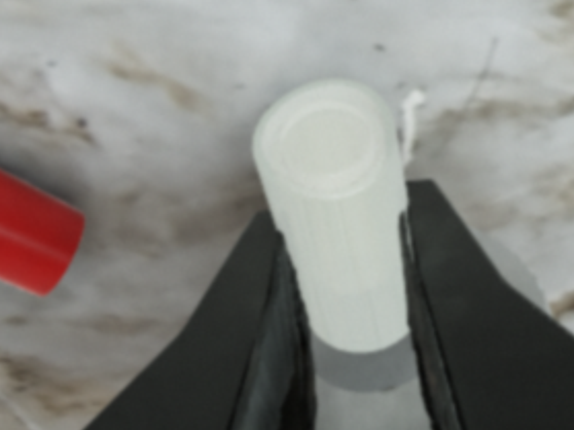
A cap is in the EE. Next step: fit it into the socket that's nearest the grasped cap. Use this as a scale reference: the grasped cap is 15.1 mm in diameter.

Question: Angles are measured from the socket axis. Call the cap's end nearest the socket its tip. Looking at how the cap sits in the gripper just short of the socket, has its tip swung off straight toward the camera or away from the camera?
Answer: Its tip has swung 16° away from the camera.
